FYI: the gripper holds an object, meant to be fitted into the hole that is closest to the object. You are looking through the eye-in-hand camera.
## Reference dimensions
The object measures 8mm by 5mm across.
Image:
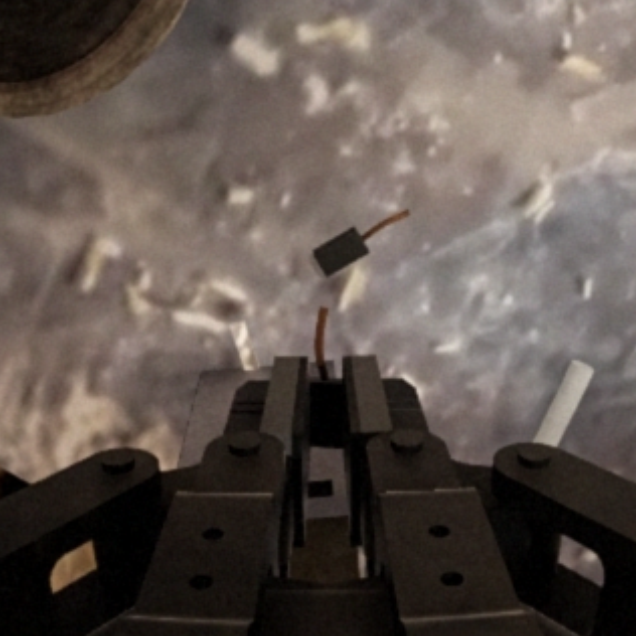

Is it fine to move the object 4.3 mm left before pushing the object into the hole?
Not yet. Swing the object's back end 4.2° left and 10.2° to the near side, pivoting on its leading end. Turn it 14.2° counterclockwise, as seen from its back end. Then make that move, and guide it straight in.
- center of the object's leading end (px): (326, 444)
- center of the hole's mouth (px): (309, 489)
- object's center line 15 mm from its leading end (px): (325, 375)
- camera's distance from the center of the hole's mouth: 17.1 cm
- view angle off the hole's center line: 58.1°
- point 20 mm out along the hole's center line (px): (301, 406)
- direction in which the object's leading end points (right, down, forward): [0.02, 1.00, 0.09]
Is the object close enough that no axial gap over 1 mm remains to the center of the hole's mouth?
no
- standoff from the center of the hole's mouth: 10.8 mm
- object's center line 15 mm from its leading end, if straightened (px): (320, 379)
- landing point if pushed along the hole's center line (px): (329, 488)
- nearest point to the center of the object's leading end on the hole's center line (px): (305, 446)
